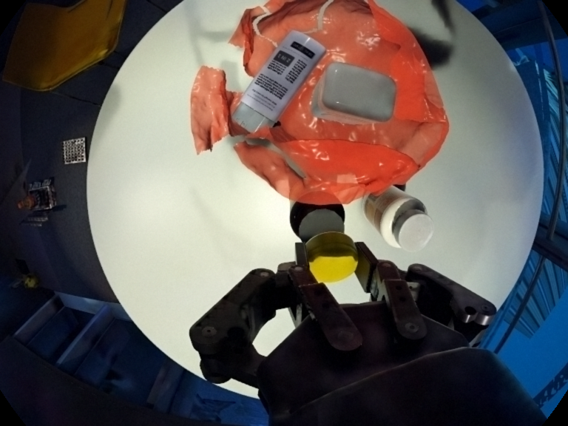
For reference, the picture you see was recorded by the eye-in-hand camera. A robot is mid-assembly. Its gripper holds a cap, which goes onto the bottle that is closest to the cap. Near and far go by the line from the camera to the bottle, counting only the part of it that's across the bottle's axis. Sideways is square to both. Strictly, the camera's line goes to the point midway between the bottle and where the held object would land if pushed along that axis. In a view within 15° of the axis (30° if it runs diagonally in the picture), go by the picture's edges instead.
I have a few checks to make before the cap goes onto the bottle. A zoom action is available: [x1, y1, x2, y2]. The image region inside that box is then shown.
[260, 180, 390, 310]
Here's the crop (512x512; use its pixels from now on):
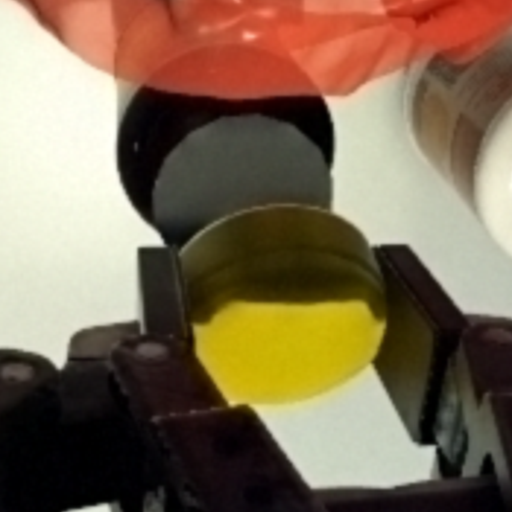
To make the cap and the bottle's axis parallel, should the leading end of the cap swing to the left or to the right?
Left
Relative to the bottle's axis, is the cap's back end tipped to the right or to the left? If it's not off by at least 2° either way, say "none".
Left
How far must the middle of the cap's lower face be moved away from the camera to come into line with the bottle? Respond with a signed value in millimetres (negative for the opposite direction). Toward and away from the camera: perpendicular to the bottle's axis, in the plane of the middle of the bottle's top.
-11.9
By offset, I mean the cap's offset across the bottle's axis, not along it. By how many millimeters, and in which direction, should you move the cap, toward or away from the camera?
11.9 mm toward the camera
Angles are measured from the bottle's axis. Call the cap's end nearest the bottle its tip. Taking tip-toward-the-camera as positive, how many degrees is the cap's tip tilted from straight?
17 degrees
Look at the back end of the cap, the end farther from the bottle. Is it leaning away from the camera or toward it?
Away
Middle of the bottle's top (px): (244, 202)
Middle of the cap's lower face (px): (271, 282)
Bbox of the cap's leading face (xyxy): [167, 204, 374, 349]
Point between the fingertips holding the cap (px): (270, 293)
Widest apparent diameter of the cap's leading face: 209 px
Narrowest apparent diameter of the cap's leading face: 141 px
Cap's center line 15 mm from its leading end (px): (283, 343)
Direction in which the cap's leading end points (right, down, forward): [0.00, -0.60, 0.80]
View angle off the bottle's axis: 25°
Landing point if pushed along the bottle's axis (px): (261, 252)
